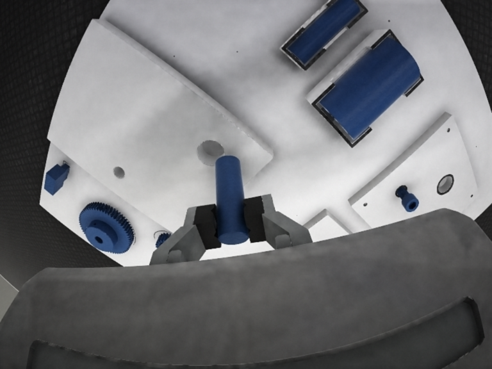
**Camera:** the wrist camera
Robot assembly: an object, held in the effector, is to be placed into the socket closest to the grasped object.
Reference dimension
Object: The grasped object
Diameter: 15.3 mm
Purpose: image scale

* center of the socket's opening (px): (210, 153)
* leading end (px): (227, 163)
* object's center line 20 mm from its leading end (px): (229, 190)
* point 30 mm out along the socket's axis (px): (200, 177)
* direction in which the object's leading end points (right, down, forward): [-0.10, -0.81, 0.58]
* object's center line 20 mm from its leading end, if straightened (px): (223, 180)
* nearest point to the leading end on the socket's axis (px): (208, 158)
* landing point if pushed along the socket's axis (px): (228, 158)
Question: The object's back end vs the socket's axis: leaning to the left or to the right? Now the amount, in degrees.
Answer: 15° right
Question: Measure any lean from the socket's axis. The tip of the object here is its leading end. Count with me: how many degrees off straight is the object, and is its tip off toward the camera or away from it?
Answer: 18 degrees, toward the camera.
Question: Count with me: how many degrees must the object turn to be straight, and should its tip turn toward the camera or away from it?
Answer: 18 degrees, away from the camera.
